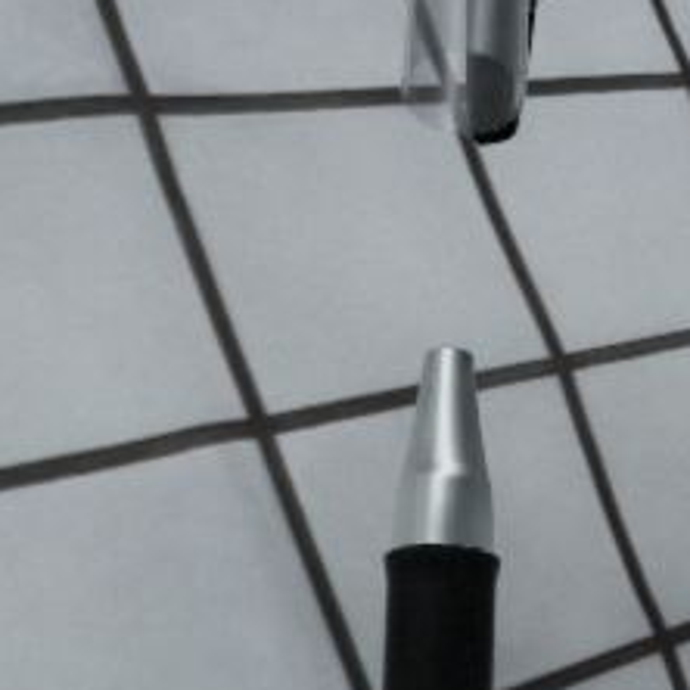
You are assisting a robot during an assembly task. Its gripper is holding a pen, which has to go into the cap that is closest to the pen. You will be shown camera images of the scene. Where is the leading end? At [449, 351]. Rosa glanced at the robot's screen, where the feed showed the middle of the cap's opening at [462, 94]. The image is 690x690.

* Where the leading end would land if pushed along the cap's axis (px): [461, 108]
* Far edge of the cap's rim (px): [460, 132]
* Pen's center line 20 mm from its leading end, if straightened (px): [435, 600]
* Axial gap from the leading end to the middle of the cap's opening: 21.9 mm
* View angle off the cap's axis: 50.4 degrees

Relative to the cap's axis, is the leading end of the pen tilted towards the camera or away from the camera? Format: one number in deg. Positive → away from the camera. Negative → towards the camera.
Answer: -14.7

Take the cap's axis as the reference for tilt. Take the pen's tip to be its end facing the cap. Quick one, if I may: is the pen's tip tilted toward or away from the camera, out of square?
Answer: Toward

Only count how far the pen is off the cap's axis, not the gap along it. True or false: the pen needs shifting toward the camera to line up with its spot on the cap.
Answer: True

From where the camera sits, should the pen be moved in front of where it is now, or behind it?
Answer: in front
